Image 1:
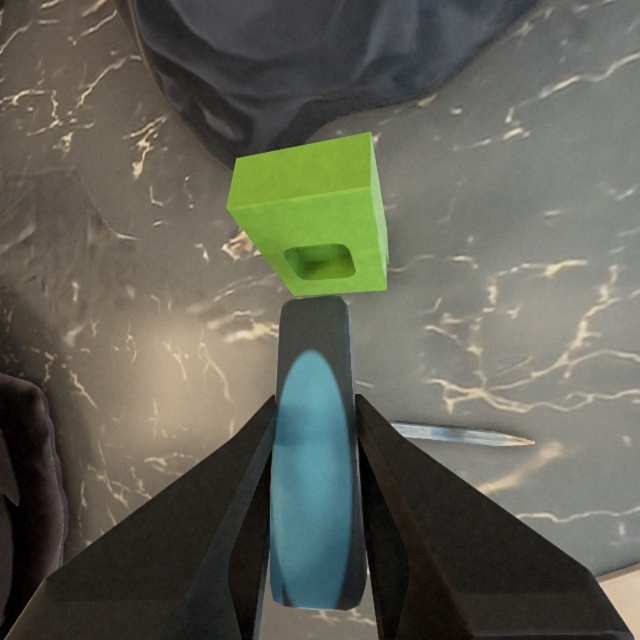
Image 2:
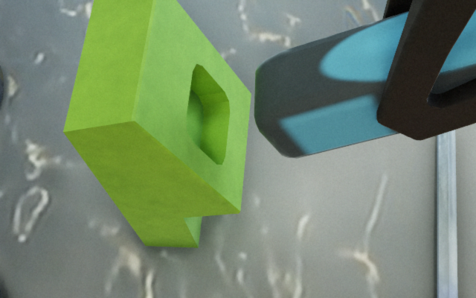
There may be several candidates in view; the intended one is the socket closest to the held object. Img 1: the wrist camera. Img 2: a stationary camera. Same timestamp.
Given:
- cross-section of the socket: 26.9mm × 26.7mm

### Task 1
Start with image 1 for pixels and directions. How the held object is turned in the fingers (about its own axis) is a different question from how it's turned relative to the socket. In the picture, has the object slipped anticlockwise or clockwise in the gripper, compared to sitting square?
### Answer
anticlockwise
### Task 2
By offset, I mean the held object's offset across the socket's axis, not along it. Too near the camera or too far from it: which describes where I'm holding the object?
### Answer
Too far from it.
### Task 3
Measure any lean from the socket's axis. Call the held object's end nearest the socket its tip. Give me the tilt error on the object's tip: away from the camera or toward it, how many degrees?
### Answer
Away from the camera, 6°
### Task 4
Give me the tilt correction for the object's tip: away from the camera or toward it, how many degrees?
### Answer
Toward the camera, 6°
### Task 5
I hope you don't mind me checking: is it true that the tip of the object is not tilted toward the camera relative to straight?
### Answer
Yes
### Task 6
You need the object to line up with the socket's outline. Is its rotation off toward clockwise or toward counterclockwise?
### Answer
It's off toward clockwise.
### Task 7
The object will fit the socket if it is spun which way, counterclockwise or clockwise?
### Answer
counterclockwise
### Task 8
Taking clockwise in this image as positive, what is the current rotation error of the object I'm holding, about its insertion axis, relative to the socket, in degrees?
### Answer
+4°
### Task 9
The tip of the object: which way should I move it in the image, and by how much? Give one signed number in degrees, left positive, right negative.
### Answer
-4°
